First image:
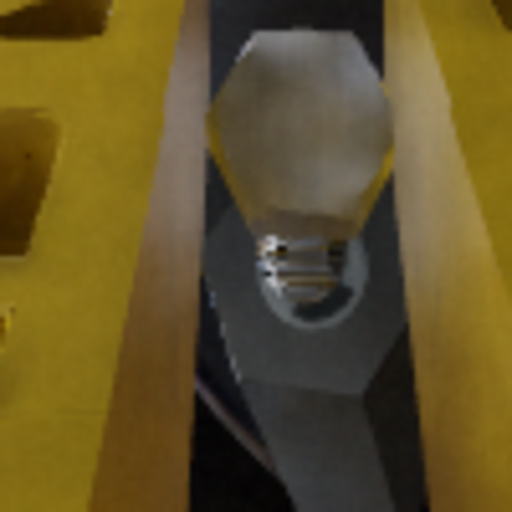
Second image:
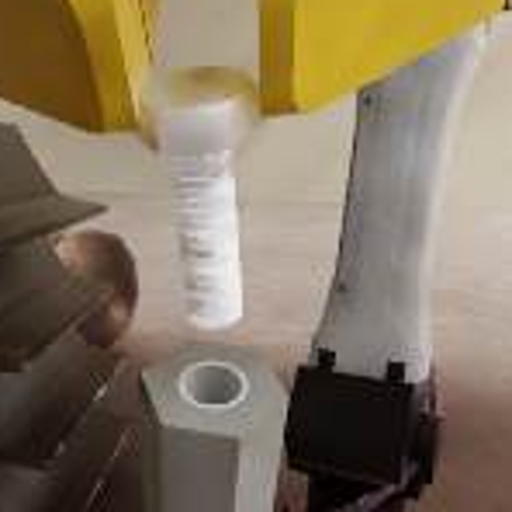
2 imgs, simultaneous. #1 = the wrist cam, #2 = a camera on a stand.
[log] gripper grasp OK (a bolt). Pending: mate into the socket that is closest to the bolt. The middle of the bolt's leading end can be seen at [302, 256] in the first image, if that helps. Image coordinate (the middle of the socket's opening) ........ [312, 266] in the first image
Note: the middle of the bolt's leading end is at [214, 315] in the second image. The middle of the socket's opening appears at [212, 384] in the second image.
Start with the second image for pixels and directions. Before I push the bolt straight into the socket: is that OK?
No. Tilt the bolt's back end 7° right, pivoting on its leading end. Shift the bolt 1.9 mm towards the camera. Then push it straight in.
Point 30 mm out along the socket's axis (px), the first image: [257, 89]
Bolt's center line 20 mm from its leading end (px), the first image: [304, 143]
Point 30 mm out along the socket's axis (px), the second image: [227, 123]
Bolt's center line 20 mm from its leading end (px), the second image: [198, 132]
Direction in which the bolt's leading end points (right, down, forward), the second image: [0.14, 0.76, 0.64]
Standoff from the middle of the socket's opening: 8.2 mm
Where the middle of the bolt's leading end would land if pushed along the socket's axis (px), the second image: [211, 372]
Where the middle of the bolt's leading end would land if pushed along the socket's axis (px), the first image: [315, 297]
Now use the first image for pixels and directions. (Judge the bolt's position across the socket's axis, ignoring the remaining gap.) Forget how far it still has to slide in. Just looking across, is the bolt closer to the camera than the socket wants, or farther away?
closer
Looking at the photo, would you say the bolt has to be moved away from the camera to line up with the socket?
Yes
